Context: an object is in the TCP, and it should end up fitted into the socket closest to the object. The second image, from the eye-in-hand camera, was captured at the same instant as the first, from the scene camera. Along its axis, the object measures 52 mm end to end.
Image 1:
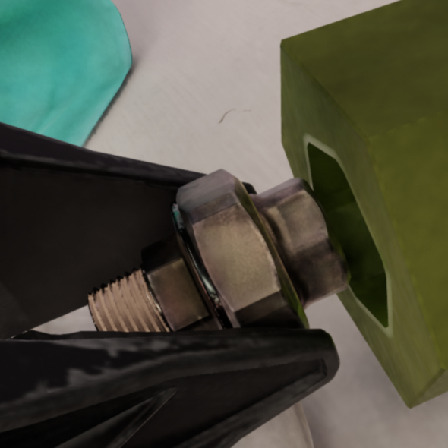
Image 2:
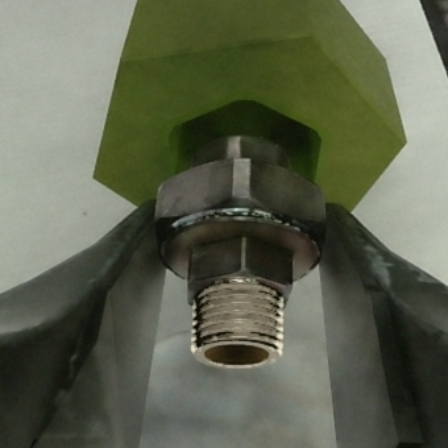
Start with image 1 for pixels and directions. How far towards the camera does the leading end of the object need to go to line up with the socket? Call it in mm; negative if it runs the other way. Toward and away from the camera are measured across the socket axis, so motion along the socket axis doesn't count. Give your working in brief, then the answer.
Image 1: leading end at [326, 228], socket at [346, 234]
Image 2: leading end at [242, 163], socket at [244, 162]
Let g be the gap along the axis, d the offset away from image 1's camera, and s the offset downward in image 1
s ≈ -2.8 mm
In image 1 it looks 3.7 mm out along the axis: 0.98 g + 0.21 d = 3.7
In image 2 it looks -0.5 mm across the axis (right is positive): -0.6 d + 0.8 s = -0.5
Solving: g = 4.4 mm, d = -2.9 mm
Answer: -2.9
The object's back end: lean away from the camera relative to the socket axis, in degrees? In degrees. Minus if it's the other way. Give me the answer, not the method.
5
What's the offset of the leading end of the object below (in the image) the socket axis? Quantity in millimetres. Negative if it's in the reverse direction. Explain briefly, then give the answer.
Leading end at [326, 228], socket at [346, 234]
Gap along the axis ≈ 4.4 mm
Pushed straight in, it lands at [344, 221]
Its miss has a component of 12.6 px up in the image
Scale that way ≈ 4.46 px/mm
Offset = 12.6 / 4.46 = 2.8 mm
Answer: -2.8
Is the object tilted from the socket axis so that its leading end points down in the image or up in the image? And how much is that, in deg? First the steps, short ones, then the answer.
Leading end at [326, 228]
30 mm back along its center line: [201, 288]
If it were straight, that would be at [197, 280]
The difference has a component of 9.0 px down in the image
At about 4.67 px/mm, that's 9.0 / 4.67 = 1.9 mm
Its back end leans asin(1.9 / 30) = 4° that way, so its leading end points up in the image
Answer: up, 4°
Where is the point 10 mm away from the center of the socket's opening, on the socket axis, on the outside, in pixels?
[306, 250]
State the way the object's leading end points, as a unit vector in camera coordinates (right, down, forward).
[0.89, -0.43, 0.13]
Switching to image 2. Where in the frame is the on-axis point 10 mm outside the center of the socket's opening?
[243, 189]
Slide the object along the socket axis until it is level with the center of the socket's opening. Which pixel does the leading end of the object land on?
[243, 152]
